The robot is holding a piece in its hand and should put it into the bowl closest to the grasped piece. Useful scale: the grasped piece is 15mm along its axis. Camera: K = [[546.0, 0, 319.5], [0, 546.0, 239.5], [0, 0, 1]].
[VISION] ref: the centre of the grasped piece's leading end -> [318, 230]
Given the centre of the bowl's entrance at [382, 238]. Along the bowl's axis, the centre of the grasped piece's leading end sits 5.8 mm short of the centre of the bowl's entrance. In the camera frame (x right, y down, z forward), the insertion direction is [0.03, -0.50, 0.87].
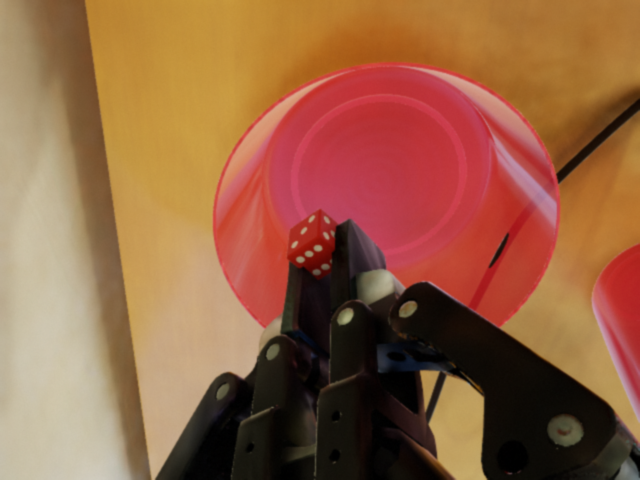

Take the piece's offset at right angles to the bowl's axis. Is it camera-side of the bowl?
Yes.
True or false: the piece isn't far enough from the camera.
True
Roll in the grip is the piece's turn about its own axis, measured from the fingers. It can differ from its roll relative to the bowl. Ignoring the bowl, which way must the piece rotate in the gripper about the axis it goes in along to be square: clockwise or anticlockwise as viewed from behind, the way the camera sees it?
clockwise
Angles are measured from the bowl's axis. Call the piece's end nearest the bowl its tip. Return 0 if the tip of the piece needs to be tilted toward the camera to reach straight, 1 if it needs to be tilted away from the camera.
1
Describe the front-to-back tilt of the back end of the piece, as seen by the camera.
Leaning away from the camera
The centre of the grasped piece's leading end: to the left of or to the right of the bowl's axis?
Left
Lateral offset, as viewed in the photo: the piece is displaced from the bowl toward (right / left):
Left
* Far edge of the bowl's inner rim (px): [384, 365]
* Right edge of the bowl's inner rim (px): [555, 231]
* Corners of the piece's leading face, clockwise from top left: [288, 228], [320, 206], [349, 231], [317, 252]
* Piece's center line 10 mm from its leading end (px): [317, 250]
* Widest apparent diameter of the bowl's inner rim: 342 px
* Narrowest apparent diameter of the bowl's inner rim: 296 px
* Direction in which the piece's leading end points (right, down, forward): [0.03, -0.68, 0.74]
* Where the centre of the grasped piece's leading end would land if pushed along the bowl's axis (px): [319, 222]
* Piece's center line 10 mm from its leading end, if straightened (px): [318, 245]
